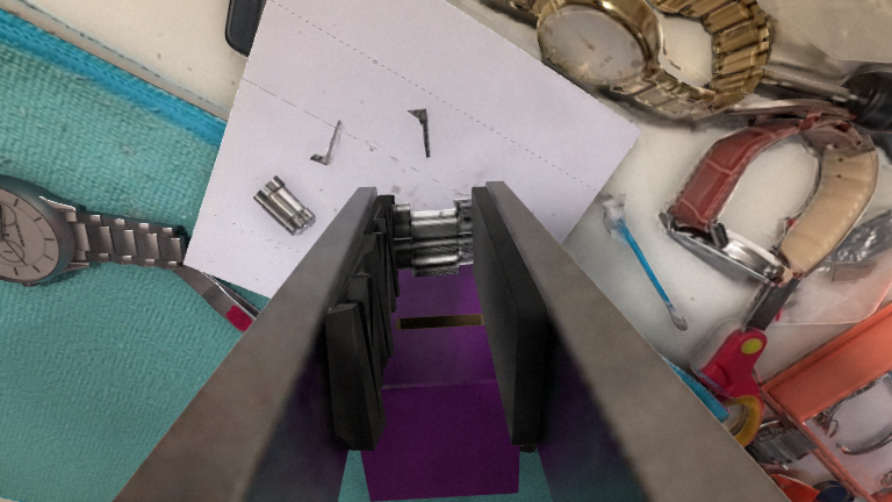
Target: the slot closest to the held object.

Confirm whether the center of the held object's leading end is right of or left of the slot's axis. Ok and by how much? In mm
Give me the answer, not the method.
Left, 0.3 mm
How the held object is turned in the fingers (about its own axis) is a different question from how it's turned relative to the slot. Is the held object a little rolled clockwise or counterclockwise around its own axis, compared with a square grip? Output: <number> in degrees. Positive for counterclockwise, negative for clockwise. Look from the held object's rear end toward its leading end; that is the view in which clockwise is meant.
15
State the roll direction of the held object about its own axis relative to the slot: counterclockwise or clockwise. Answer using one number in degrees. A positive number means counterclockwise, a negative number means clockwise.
16
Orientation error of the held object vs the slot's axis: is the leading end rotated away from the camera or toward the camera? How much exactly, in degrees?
Toward, 12°
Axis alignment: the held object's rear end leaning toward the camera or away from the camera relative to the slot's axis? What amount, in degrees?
Away, 12°
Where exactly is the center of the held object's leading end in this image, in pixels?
[436, 275]
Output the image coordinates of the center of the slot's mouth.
[440, 321]
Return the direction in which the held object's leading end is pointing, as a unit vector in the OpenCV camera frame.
[0.03, 0.98, 0.22]
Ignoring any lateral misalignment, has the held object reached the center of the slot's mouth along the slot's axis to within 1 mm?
No
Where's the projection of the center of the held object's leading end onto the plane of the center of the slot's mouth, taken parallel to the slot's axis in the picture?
[439, 322]
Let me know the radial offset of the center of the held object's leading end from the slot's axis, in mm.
0.4 mm
